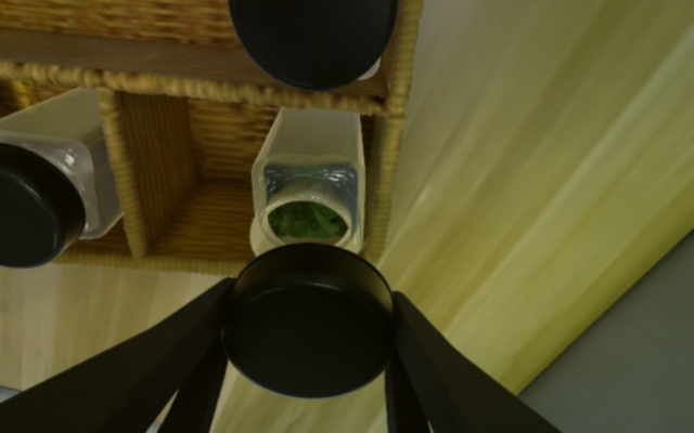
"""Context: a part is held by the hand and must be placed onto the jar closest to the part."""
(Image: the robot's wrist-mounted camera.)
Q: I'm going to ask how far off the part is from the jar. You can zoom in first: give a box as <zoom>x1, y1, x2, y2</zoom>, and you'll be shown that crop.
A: <zoom>150, 90, 470, 410</zoom>
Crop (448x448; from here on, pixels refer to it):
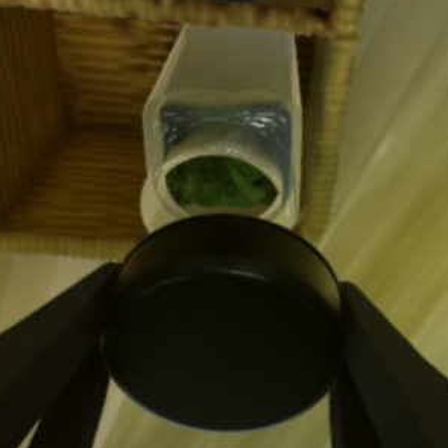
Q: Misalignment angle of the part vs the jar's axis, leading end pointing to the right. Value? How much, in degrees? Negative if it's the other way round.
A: 0
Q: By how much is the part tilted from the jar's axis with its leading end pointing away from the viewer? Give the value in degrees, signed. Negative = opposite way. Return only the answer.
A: 0
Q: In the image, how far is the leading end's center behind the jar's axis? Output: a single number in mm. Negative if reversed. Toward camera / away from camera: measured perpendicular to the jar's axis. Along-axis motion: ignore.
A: -2
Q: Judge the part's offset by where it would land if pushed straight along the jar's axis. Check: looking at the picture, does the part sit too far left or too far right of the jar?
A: Too far right
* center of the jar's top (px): [216, 213]
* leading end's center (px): [228, 305]
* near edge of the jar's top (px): [225, 146]
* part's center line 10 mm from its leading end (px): [223, 345]
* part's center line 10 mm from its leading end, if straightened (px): [224, 345]
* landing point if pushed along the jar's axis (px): [239, 210]
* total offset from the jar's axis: 5 mm
